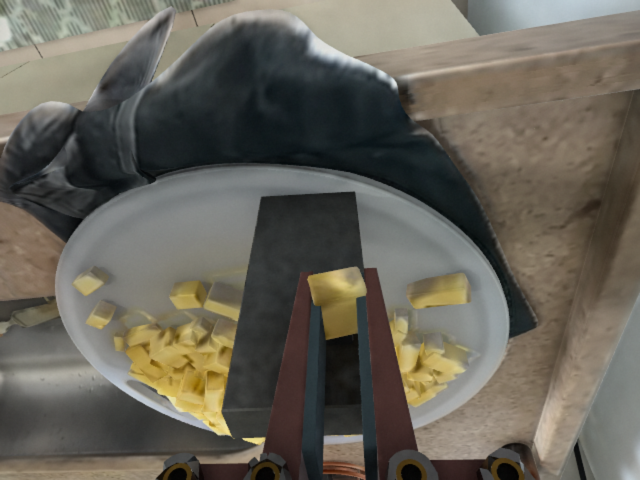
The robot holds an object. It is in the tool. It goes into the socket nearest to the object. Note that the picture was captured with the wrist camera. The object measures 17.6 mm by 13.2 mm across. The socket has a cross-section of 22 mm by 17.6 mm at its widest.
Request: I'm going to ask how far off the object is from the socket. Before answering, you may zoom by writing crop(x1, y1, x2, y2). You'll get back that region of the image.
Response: crop(250, 230, 410, 390)
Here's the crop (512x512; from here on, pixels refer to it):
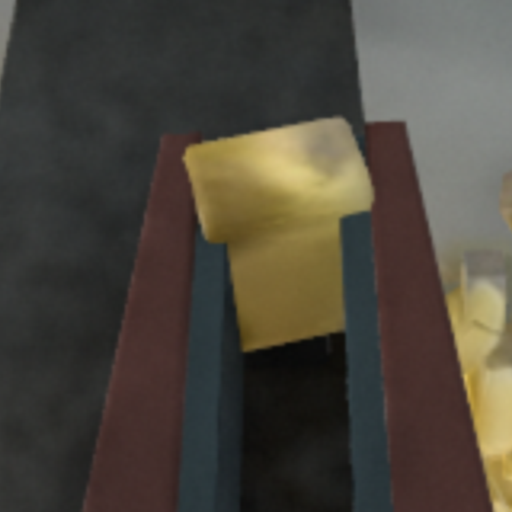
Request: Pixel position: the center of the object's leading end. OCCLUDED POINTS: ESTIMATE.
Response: (285, 295)
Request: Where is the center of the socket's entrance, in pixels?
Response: (232, 306)
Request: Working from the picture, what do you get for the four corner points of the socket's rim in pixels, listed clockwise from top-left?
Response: (141, 252), (322, 244), (331, 366), (133, 374)
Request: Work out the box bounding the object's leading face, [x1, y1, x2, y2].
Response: [194, 234, 380, 361]
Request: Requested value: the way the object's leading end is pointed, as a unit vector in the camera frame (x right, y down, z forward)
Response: [0.06, 0.76, 0.65]
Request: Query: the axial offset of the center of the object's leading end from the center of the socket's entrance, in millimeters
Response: 7
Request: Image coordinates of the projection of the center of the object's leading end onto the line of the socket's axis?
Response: (228, 265)
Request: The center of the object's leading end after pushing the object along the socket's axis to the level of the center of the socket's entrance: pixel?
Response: (287, 336)
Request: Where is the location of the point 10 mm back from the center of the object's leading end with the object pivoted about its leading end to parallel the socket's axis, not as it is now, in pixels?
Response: (281, 234)
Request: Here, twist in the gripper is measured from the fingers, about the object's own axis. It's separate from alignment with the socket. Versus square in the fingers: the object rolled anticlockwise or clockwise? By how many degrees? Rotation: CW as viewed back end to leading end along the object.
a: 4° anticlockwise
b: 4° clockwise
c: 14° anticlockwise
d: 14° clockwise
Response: c
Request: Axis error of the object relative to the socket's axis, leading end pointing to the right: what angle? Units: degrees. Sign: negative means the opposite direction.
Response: 0
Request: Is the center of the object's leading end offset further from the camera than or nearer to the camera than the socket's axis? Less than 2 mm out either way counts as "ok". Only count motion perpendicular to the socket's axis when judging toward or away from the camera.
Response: Nearer
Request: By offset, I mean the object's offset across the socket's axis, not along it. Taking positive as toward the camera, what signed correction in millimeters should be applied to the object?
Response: -5 mm
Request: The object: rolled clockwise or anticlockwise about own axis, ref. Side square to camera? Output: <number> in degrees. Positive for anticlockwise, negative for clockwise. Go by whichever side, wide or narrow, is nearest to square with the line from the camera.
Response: 12
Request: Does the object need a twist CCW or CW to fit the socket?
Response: It needs a 12° twist CW.
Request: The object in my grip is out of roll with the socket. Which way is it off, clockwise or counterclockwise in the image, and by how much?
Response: Counterclockwise, by 12°.
